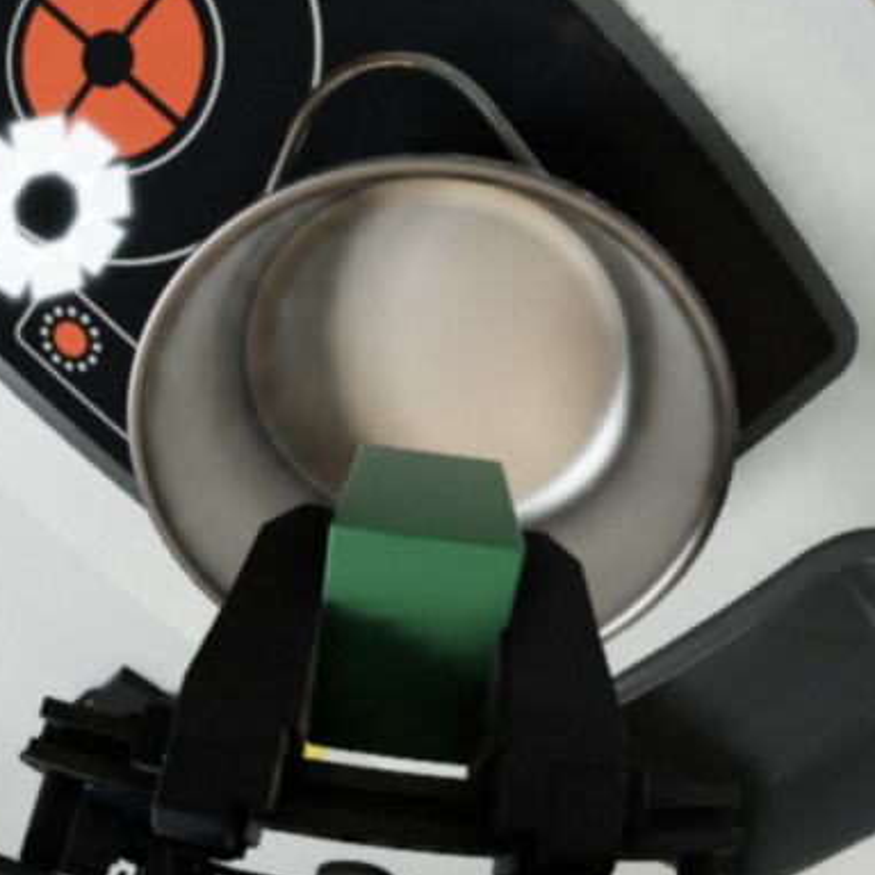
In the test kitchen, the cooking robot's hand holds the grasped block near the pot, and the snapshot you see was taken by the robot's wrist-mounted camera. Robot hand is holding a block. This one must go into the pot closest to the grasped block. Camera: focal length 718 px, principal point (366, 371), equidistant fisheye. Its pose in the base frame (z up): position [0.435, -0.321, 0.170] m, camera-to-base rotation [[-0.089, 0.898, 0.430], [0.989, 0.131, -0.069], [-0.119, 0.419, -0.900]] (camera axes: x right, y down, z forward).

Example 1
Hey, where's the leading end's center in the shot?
(417, 548)

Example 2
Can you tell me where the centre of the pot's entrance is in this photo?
(427, 481)

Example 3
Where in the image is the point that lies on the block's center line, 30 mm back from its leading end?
(410, 631)

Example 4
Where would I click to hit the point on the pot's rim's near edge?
(450, 172)

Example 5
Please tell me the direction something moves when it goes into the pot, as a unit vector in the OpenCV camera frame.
[0.12, -0.42, 0.90]

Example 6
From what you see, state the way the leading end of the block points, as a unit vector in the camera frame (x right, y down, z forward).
[0.10, -0.18, 0.98]

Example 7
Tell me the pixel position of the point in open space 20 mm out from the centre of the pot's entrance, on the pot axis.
(421, 546)

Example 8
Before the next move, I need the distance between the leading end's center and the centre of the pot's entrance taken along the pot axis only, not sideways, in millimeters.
10.2 mm

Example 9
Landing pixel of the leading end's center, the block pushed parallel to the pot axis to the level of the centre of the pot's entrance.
(420, 516)

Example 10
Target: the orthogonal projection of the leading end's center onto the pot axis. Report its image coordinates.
(424, 512)

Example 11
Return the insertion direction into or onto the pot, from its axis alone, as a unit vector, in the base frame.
[0.00, 0.00, -1.00]

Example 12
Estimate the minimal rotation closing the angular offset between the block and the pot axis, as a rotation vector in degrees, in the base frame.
[0, 14, 0]

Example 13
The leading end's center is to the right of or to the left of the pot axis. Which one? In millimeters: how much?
left, 0.6 mm

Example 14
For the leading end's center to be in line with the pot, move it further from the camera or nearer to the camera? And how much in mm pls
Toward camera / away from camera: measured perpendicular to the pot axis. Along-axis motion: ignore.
nearer, 8.4 mm

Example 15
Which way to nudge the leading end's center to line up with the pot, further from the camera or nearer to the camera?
nearer

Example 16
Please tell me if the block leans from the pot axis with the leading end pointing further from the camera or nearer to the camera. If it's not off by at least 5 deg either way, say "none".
further

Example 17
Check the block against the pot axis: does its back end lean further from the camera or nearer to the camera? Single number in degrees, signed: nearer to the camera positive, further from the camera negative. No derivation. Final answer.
14.4

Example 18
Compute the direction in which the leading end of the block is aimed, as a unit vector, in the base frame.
[0.25, 0.00, -0.97]

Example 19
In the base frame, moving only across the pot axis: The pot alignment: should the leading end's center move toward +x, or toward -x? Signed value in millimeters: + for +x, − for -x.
-8.4

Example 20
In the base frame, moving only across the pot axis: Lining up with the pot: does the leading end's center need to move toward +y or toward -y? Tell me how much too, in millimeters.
+y, 0.2 mm
